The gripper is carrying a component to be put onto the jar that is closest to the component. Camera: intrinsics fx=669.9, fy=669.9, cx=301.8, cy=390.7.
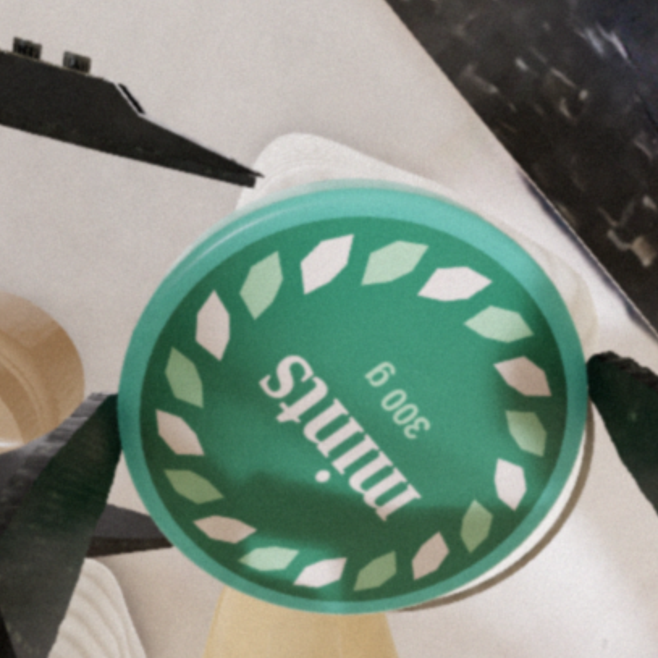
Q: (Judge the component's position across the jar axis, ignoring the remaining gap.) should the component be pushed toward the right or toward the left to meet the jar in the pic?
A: toward the right
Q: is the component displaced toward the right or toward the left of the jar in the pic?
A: toward the left
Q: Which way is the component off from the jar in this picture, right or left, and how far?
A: Left, 8.1 mm
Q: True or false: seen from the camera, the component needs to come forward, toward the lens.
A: False
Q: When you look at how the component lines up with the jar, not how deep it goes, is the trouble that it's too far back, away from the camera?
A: No
